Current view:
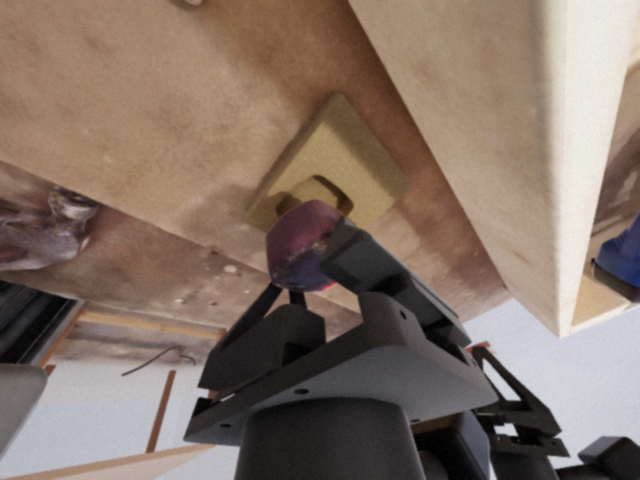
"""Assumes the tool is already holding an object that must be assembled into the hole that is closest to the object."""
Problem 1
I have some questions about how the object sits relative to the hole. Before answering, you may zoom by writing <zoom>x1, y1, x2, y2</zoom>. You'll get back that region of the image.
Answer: <zoom>200, 110, 390, 300</zoom>
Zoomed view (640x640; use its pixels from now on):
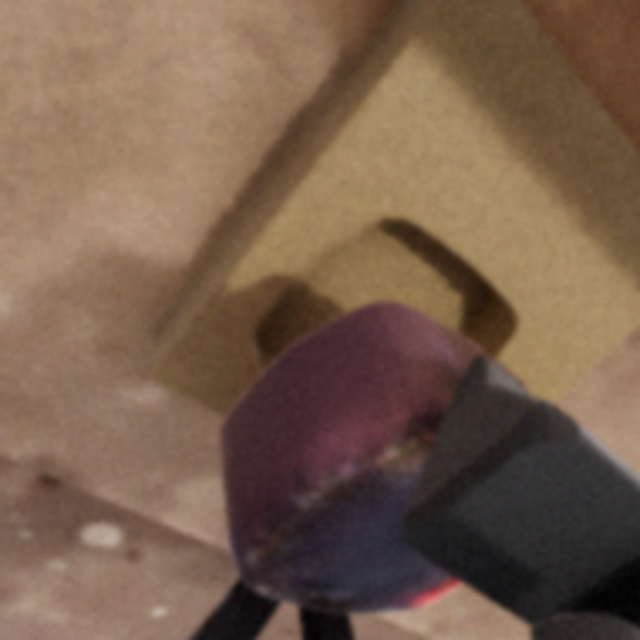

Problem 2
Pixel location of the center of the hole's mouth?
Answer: (389, 344)

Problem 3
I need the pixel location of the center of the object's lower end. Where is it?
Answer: (376, 416)

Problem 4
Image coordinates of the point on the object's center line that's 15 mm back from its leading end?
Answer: (391, 463)

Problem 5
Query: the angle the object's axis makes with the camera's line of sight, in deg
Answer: 48

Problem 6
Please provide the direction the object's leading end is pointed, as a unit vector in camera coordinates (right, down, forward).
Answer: [-0.26, -0.73, 0.63]

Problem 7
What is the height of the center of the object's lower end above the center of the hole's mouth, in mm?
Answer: 31

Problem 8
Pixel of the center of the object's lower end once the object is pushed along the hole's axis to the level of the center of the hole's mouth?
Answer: (354, 345)

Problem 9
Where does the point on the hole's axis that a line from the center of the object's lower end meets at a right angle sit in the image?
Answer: (416, 413)

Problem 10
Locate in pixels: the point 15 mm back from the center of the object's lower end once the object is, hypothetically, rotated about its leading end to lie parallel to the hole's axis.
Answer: (389, 458)

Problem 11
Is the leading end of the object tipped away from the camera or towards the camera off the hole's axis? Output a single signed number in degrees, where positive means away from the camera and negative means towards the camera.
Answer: -8

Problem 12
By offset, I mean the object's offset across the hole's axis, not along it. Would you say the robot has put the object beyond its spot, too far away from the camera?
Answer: No

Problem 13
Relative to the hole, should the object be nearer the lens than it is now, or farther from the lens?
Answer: Farther

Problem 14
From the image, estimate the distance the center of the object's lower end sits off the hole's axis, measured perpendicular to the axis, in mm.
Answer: 10
